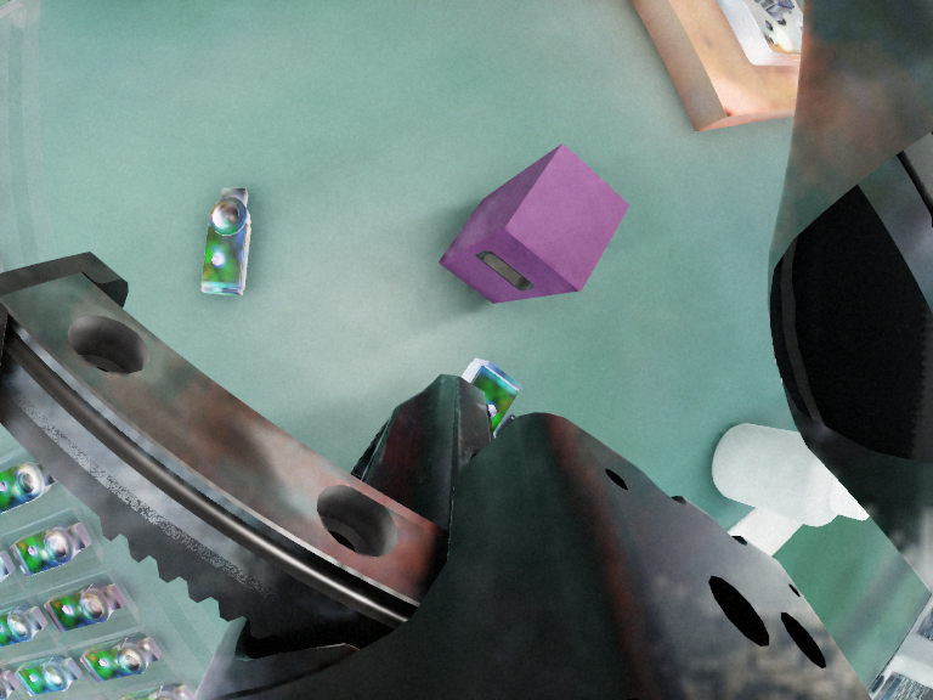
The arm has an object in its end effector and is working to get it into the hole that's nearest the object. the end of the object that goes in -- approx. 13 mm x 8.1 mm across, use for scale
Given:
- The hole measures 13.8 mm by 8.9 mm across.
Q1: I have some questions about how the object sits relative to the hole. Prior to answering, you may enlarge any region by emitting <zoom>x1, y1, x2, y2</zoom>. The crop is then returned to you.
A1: <zoom>460, 210, 670, 420</zoom>
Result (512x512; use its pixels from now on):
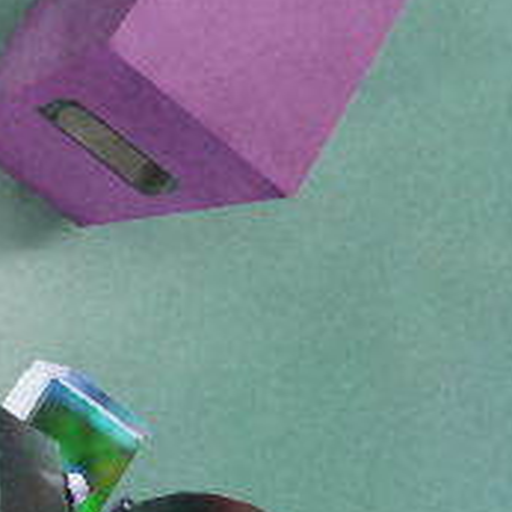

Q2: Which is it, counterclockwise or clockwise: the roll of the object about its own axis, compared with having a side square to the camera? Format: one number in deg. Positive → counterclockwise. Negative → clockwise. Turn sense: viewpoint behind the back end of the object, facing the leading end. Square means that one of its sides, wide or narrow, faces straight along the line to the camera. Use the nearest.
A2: -27

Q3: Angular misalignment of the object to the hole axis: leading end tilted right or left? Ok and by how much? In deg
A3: 1° right

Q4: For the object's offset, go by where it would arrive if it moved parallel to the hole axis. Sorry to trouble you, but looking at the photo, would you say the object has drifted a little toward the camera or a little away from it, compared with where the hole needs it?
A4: toward

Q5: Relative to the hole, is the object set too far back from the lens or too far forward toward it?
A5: Too far forward toward the lens, 3.7 mm.

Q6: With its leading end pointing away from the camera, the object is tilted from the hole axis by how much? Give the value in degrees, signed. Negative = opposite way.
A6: 0

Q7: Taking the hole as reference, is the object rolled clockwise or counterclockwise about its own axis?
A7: Clockwise
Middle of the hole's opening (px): (109, 148)
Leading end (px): (94, 394)
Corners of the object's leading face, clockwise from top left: (33, 356), (67, 364), (157, 432), (119, 420)
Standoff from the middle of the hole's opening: 24.2 mm
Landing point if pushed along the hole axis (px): (213, 200)
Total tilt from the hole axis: 1°
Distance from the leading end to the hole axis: 12.9 mm
